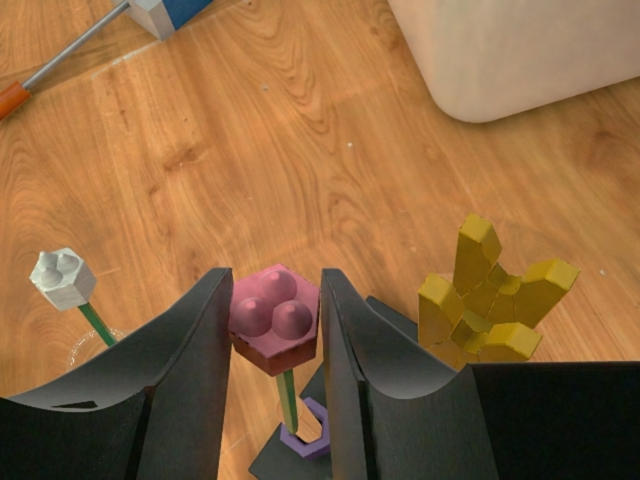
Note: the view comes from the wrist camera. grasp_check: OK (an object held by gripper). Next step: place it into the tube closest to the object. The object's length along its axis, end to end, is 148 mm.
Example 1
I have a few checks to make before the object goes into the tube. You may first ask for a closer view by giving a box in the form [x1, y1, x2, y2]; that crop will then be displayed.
[230, 380, 330, 480]
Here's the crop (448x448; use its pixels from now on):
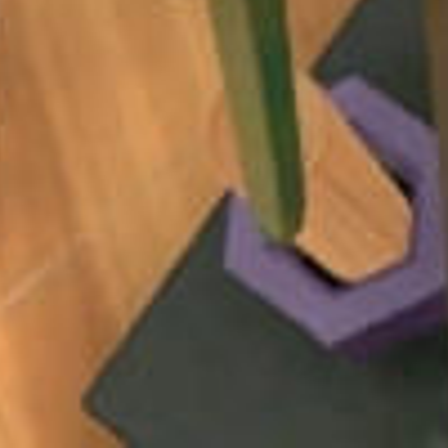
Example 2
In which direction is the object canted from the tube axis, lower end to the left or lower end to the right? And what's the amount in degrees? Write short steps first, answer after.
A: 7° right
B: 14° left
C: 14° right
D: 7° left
Lower end at (280, 221)
50 mm back along its center line: (262, 103)
If it were straight, that would be at (182, 132)
The difference has a component of 78.8 px to the right
At about 12.76 px/mm, that's 78.8 / 12.76 = 6.2 mm
Its back end leans asin(6.2 / 50) = 7° that way, so its lower end points to the left
Answer: D
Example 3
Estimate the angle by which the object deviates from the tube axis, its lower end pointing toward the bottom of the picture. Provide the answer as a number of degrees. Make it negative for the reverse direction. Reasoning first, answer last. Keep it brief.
Lower end at (280, 221)
50 mm back along its center line: (262, 103)
If it were straight, that would be at (182, 132)
The difference has a component of 28.6 px toward the top of the picture
At about 13.22 px/mm, that's 28.6 / 13.22 = 2.2 mm
Its back end leans asin(2.2 / 50) = 3° that way, so its lower end points toward the bottom of the picture
Answer: 3
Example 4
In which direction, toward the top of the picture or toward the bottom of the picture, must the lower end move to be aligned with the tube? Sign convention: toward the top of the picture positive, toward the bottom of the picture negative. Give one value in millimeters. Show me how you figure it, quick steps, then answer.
Lower end at (280, 221), tube at (266, 128)
Gap along the axis ≈ 2.1 mm
Pushed straight in, it lands at (283, 224)
Its miss has a component of 96.4 px toward the bottom of the picture
Scale that way ≈ 10.83 px/mm
Offset = 96.4 / 10.83 = 8.9 mm
Answer: 8.9
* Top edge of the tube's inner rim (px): (268, 72)
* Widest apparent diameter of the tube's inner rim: 114 px
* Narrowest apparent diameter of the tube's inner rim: 108 px
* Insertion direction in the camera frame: [0.11, 0.42, 0.90]
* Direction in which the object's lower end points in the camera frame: [-0.01, 0.46, 0.89]
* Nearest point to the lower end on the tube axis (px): (263, 125)
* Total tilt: 8°
